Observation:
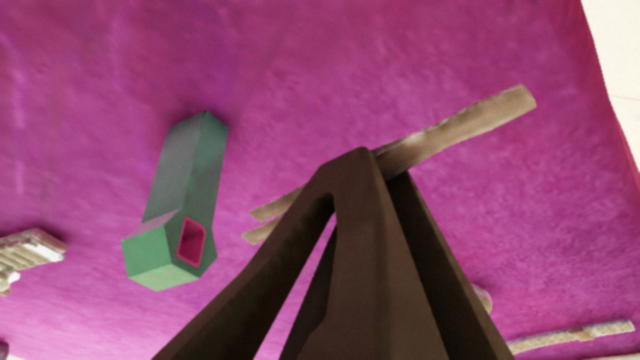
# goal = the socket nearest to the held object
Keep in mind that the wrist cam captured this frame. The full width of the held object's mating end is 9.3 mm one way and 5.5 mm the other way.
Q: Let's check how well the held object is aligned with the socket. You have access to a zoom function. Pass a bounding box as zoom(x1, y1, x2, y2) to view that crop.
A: zoom(120, 150, 310, 340)
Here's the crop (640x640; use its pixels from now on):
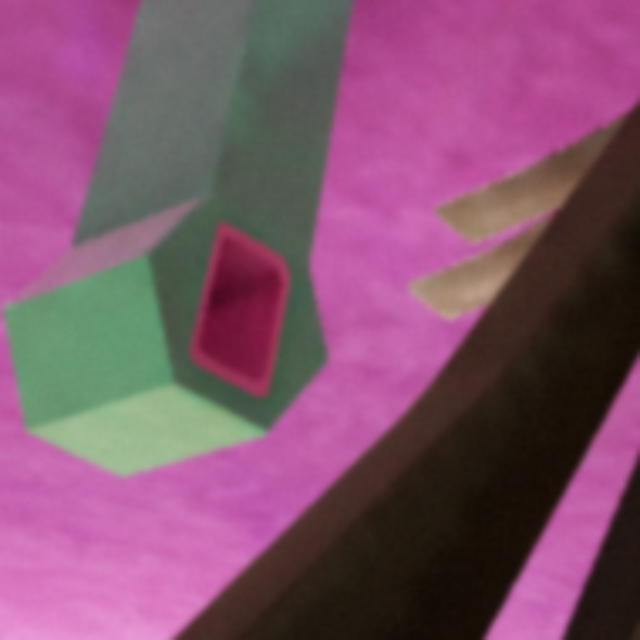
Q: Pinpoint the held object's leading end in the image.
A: (437, 264)
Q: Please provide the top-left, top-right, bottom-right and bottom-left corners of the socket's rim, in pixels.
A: (222, 233), (285, 271), (262, 386), (196, 351)
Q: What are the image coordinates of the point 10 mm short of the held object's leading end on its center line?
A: (525, 221)
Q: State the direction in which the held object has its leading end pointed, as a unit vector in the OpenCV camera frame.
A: [-0.76, 0.39, 0.52]
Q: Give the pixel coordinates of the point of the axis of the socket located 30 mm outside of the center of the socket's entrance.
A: (510, 217)
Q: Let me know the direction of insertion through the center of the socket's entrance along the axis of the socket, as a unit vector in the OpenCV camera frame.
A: [-0.81, 0.29, 0.51]
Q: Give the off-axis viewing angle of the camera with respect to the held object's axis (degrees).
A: 50
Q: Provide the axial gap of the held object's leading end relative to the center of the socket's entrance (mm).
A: 19.1
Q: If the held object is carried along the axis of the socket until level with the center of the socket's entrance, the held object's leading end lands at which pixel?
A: (274, 319)
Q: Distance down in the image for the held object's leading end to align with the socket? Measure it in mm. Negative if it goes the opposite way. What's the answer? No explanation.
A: -1.7
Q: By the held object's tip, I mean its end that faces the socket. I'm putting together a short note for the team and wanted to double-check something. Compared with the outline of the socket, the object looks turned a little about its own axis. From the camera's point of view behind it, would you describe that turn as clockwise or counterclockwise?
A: Clockwise
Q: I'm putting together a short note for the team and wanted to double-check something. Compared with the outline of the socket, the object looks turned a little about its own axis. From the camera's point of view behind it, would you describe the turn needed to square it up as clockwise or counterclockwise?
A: Counterclockwise
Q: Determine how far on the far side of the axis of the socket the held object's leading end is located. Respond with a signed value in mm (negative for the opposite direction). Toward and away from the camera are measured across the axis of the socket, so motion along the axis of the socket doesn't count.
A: 3.3
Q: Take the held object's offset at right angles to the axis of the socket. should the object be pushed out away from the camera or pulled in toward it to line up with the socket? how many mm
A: pulled in toward the camera, 3.3 mm
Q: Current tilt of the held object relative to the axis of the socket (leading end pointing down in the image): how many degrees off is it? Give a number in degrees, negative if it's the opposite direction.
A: 6
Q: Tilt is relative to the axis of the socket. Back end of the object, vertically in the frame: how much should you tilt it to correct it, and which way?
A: 6°, down
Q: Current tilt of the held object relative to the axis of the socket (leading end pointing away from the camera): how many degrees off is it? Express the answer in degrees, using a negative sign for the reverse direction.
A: 1
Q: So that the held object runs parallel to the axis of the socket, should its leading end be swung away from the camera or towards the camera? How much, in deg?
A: 1 degree towards
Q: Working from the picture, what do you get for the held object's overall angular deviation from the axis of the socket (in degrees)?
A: 6
